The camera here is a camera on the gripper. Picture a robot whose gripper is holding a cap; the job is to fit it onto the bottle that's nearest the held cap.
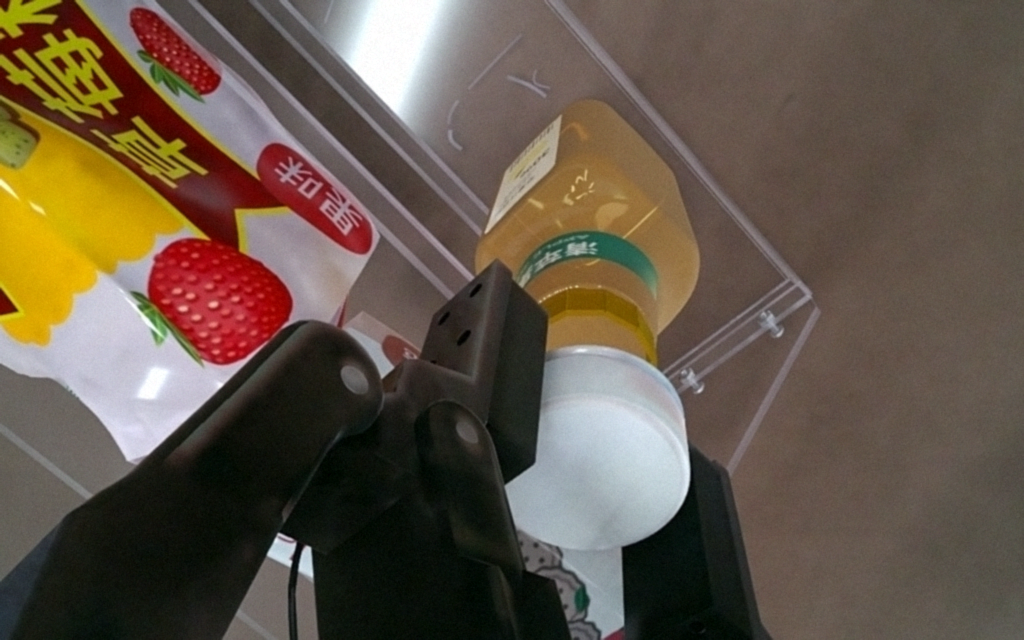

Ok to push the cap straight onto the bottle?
No. Tilt the cap's rear end 6 degrees toward the camera, pivoting on its leading end. Then slide it straight on.
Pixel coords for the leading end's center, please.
[587, 424]
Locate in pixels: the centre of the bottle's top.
[585, 374]
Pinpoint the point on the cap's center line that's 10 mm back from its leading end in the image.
[586, 456]
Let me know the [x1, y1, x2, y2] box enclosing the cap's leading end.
[492, 343, 683, 495]
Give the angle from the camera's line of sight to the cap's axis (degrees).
38
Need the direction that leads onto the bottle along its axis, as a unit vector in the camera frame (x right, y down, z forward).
[0.09, -0.42, 0.90]
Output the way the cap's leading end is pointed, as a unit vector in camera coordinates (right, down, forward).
[0.09, -0.51, 0.85]
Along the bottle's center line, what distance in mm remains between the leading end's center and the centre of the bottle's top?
21.8 mm
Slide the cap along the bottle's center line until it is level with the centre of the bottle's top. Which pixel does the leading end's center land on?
[587, 373]
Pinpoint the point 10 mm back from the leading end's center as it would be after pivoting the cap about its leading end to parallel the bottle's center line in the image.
[586, 451]
